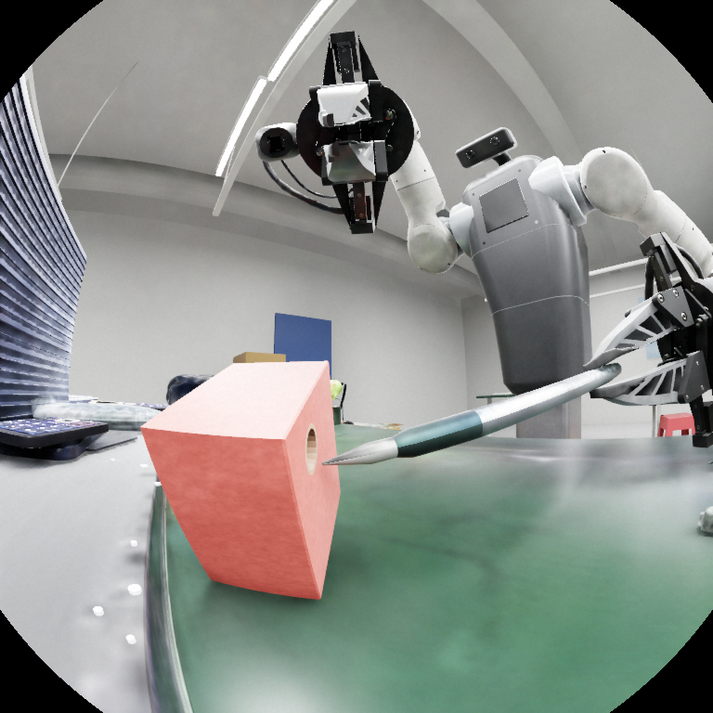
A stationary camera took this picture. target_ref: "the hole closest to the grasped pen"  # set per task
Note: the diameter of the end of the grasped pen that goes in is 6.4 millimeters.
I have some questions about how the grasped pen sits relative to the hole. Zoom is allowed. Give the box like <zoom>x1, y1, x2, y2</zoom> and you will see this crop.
<zoom>290, 370, 450, 530</zoom>
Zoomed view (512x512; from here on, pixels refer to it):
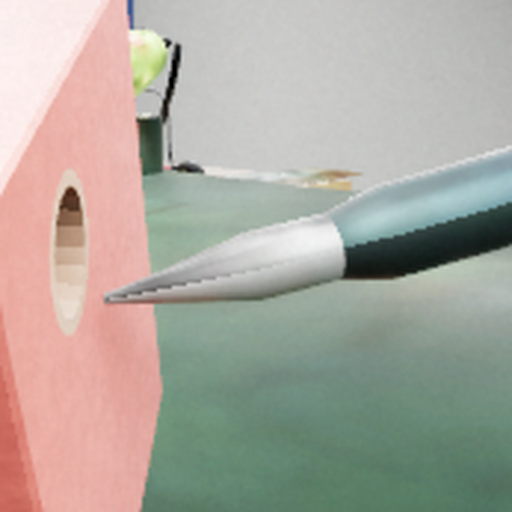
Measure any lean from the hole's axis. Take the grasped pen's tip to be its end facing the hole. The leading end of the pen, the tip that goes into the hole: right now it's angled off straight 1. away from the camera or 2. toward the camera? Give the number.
2
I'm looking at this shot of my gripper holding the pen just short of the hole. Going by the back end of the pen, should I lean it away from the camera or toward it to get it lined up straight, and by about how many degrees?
Toward the camera, 20°
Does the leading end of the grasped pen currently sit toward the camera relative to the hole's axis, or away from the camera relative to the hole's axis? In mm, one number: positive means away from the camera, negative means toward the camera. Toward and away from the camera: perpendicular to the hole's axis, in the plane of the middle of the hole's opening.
8
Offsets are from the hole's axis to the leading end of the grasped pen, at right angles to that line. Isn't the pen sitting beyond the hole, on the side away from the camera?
Yes
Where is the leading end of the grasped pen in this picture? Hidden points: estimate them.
(103, 299)
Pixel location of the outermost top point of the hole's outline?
(72, 185)
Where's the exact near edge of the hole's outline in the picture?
(54, 249)
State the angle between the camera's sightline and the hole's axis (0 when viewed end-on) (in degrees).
77°
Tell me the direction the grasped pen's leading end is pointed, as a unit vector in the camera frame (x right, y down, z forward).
[-0.94, 0.13, -0.31]
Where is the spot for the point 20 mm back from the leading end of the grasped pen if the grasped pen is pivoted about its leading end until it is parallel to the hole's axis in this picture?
(326, 299)
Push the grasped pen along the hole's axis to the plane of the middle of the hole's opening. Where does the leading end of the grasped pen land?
(91, 299)
